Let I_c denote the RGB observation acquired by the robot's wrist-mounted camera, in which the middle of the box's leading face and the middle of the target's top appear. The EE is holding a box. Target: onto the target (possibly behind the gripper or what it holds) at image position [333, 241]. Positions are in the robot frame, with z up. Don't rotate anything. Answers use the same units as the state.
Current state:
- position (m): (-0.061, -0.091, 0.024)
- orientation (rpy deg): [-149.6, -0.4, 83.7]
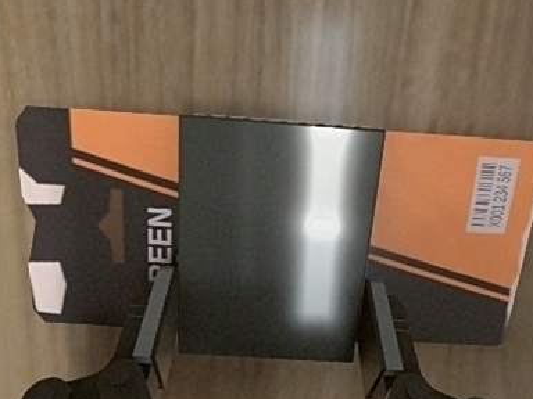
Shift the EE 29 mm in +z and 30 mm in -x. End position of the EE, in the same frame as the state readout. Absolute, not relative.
(-0.091, -0.091, 0.053)
